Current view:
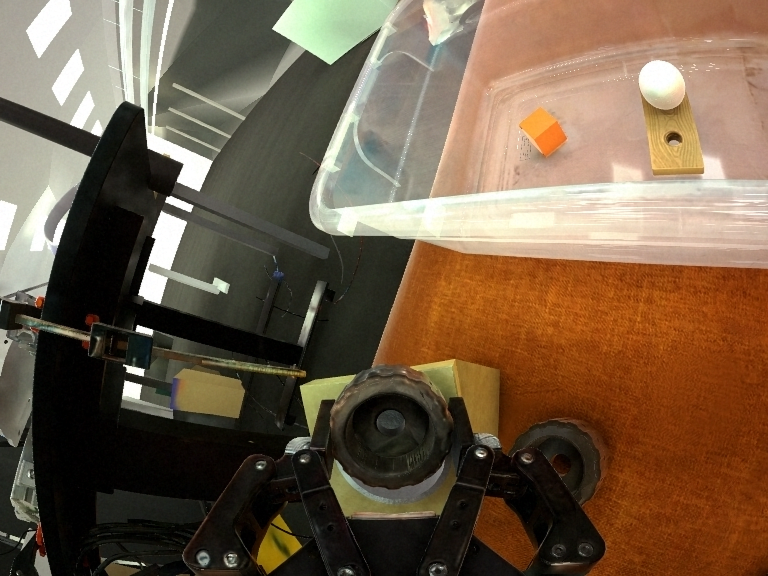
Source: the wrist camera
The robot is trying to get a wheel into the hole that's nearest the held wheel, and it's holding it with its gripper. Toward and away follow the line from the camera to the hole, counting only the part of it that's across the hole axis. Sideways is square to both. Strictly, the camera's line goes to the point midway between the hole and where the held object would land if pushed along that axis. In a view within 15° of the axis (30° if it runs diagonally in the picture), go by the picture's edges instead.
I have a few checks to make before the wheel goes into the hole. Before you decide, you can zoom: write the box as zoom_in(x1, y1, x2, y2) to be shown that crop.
zoom_in(290, 230, 610, 550)
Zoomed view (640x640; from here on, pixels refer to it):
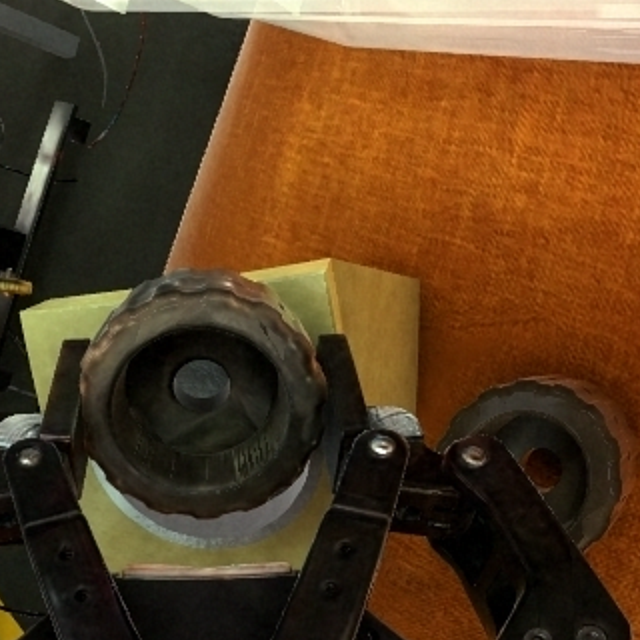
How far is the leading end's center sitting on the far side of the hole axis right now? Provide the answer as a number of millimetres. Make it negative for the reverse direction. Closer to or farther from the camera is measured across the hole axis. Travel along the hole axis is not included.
-24.1
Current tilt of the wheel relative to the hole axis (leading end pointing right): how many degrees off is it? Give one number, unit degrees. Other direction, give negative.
-11
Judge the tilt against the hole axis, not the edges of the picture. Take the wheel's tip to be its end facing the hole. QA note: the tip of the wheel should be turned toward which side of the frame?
Right
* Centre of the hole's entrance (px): [200, 447]
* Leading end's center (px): [202, 373]
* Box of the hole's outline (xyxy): [97, 345, 309, 537]
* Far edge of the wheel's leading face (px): [147, 456]
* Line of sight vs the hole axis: 28 degrees
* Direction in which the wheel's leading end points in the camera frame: [0.04, 0.06, 1.00]
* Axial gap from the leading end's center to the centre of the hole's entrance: 8.7 mm
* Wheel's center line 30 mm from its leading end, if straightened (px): [171, 411]
